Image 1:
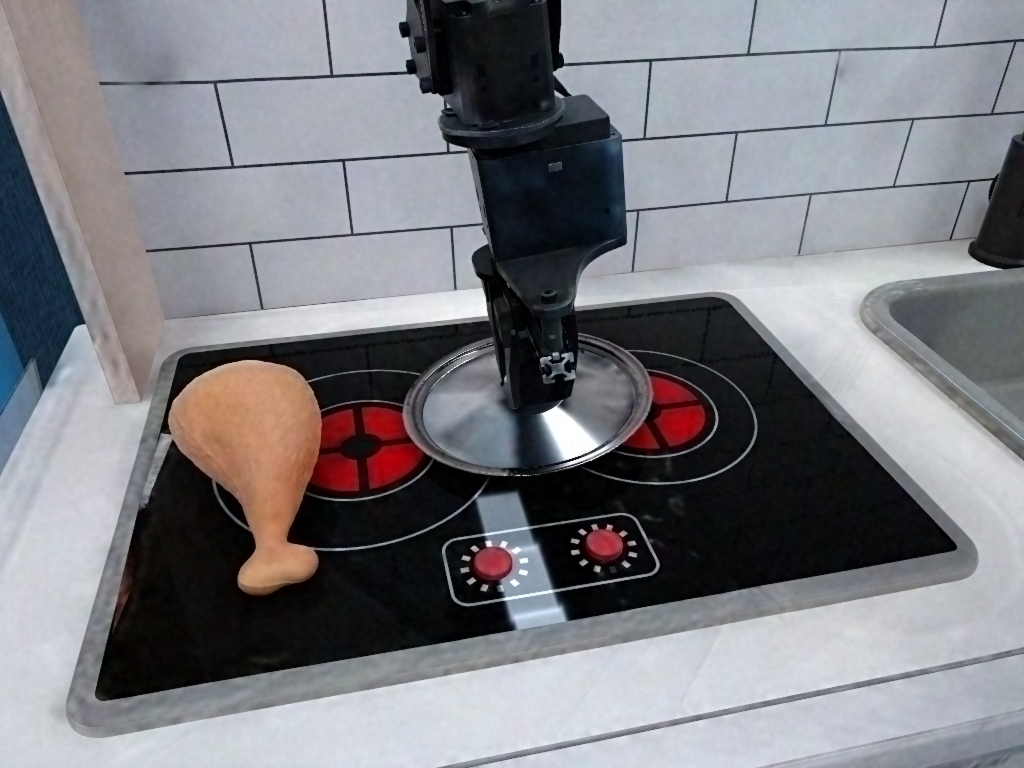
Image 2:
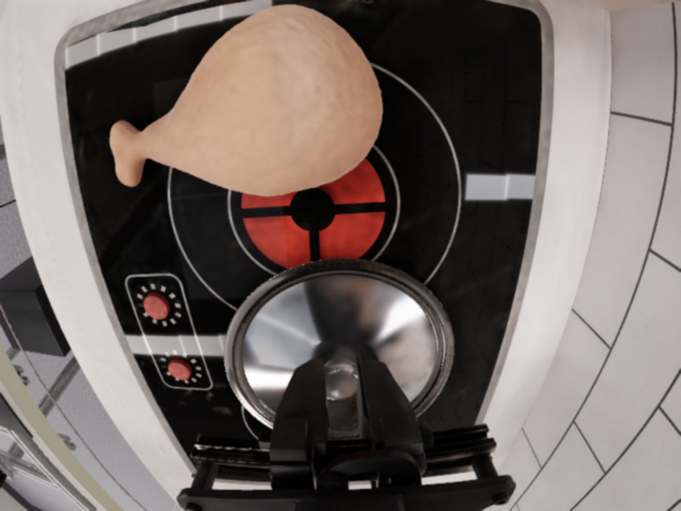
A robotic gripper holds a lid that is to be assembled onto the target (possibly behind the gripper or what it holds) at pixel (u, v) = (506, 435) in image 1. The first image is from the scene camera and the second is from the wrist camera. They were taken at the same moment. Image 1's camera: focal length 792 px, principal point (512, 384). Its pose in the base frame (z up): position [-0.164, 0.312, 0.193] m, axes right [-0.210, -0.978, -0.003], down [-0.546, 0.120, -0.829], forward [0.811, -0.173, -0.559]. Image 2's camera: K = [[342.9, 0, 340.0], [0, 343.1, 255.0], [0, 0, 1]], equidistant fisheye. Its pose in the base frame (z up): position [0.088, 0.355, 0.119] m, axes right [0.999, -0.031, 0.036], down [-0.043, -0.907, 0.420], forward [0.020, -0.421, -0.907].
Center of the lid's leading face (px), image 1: (527, 401)
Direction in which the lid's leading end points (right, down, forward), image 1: [0.11, 0.82, 0.56]
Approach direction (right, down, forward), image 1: [0.00, 0.83, 0.56]
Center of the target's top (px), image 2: (308, 337)
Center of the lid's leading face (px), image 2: (340, 365)
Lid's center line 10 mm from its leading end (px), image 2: (342, 379)
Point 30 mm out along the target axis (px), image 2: (305, 388)
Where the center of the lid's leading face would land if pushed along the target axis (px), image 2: (340, 356)
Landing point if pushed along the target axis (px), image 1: (527, 412)

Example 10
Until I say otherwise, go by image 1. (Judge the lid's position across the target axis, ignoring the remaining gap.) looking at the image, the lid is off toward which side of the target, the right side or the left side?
the right side

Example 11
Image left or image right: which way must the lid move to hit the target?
Image left

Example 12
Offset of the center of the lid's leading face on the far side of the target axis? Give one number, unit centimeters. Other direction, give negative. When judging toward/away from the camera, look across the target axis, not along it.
1.51

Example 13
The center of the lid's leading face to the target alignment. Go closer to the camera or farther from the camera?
Closer

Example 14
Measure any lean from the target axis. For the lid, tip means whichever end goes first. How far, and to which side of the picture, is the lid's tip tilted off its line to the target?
6° to the right

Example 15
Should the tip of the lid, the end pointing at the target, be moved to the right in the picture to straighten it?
No

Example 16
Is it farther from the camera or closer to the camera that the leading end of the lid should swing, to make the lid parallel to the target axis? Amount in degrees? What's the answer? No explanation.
0°

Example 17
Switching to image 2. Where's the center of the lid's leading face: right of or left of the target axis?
Right

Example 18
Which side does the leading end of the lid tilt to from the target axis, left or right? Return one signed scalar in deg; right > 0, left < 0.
-1

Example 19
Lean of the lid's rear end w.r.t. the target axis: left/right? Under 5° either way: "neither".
neither
